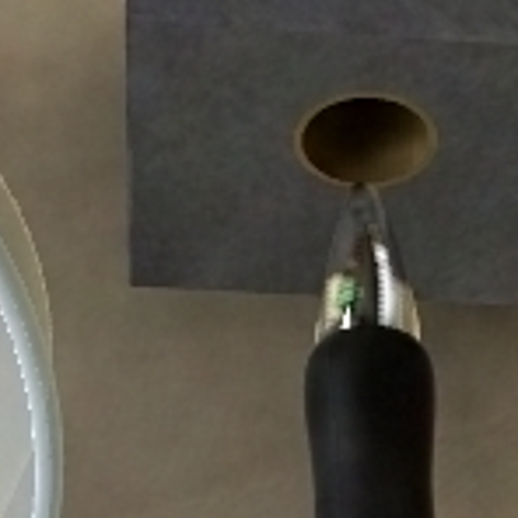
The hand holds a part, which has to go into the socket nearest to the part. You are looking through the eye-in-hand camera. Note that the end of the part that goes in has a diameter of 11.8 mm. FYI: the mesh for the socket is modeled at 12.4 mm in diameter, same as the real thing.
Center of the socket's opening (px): [365, 141]
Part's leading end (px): [362, 189]
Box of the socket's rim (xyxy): [301, 97, 429, 183]
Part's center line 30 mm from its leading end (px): [372, 473]
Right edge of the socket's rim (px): [429, 140]
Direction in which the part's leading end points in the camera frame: [-0.03, -0.89, 0.45]
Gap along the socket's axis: 0.0082 m
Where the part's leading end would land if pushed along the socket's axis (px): [361, 122]
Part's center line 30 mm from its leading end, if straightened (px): [367, 463]
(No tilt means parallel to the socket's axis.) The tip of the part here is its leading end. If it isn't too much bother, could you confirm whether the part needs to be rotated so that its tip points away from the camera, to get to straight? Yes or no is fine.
Yes
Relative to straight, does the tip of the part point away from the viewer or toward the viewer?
toward
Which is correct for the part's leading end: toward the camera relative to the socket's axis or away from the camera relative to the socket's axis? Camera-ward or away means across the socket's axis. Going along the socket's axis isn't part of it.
Toward
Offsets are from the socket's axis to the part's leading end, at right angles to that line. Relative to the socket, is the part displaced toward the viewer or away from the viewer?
Toward the viewer
